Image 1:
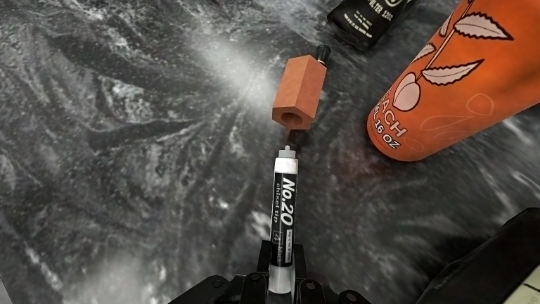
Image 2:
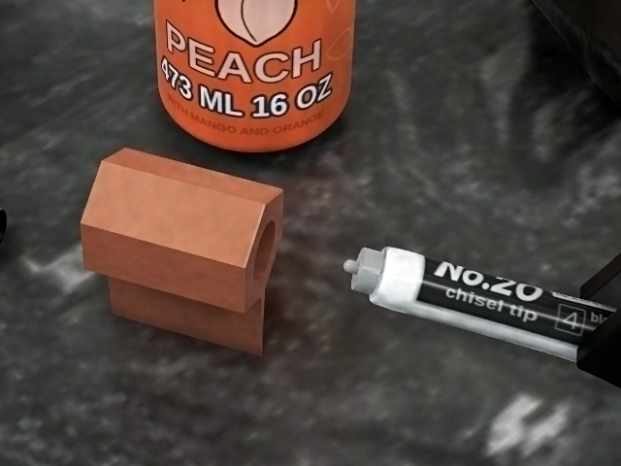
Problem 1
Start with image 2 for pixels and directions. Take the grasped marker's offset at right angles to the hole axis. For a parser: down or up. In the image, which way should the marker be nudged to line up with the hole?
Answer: down
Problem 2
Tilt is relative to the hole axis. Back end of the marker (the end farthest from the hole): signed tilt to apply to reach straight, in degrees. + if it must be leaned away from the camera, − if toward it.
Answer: -19°
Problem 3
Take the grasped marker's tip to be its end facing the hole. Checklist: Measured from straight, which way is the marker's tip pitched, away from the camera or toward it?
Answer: The tip is pitched 19° toward the camera.
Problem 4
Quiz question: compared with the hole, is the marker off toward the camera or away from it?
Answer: Away from it
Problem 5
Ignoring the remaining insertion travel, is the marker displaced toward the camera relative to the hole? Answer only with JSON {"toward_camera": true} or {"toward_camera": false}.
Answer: {"toward_camera": false}
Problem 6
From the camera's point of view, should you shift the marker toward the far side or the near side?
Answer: The near side
